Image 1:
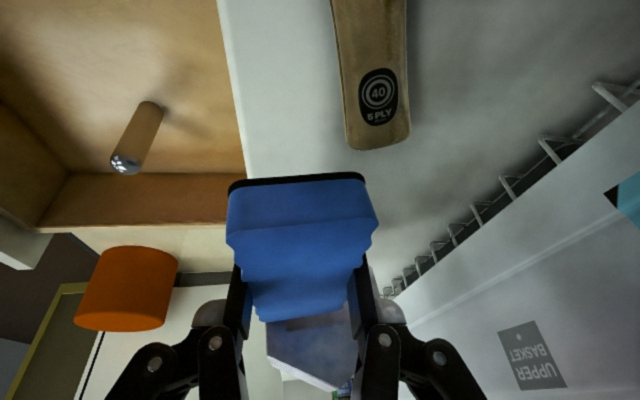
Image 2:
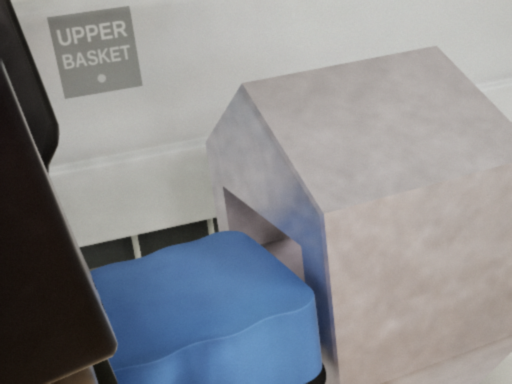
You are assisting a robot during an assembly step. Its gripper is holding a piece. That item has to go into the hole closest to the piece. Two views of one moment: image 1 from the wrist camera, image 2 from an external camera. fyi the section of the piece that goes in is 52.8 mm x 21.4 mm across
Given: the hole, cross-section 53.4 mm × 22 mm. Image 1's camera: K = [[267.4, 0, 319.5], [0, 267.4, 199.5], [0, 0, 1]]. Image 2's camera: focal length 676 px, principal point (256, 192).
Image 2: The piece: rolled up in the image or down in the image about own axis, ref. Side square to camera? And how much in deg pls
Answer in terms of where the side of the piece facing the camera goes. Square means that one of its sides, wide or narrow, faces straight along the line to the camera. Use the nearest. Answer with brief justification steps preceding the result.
Across its leading end, its midline runs from (276, 256) to (288, 332)
Square to the camera, that would run from (268, 254) to (296, 337)
So it's rolled about 30° down in the image
So: down, 30 degrees
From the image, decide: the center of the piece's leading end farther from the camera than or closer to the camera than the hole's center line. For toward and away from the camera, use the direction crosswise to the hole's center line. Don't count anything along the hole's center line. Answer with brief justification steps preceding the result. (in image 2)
Image 2: leading end at (282, 295), hole at (261, 250)
Image 1: leading end at (300, 300), hole at (325, 306)
Let g be the gap along the axis, d the offset away from image 2's camera, and s the offset downward in image 2
s ≈ 12.4 mm
In image 2 it looks -2.0 mm out along the axis: 0.95 g + 0.31 d - 0.01 s = -2.0
In image 1 it looks -1.6 mm out along the axis: 0.28 g + 0.8 d + 0.53 s = -1.6
Solving: g = 1.5 mm, d = -10.8 mm
So: closer
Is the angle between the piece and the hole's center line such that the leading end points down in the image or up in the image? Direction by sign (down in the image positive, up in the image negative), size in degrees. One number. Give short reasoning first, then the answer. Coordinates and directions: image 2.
Leading end at (282, 295)
30 mm back along its center line: (166, 335)
If it were straight, that would be at (165, 331)
The difference has a component of 4.2 px down in the image
At about 4.35 px/mm, that's 4.2 / 4.35 = 1.0 mm
Its rear end leans asin(1.0 / 30) = 2° that way, so its leading end points up in the image
So: -2
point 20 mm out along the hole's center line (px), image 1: (328, 297)
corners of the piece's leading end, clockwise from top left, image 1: (264, 289), (332, 279), (338, 311), (265, 323)
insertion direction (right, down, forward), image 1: [-0.08, 0.60, 0.80]
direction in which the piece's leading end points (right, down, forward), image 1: [-0.06, 0.62, 0.78]
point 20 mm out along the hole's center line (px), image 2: (189, 270)
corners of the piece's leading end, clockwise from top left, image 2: (241, 228), (320, 292), (332, 377), (253, 297)
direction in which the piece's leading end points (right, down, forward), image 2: [0.91, -0.26, 0.32]
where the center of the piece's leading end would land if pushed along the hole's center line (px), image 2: (288, 293)
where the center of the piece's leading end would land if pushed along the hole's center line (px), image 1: (300, 300)
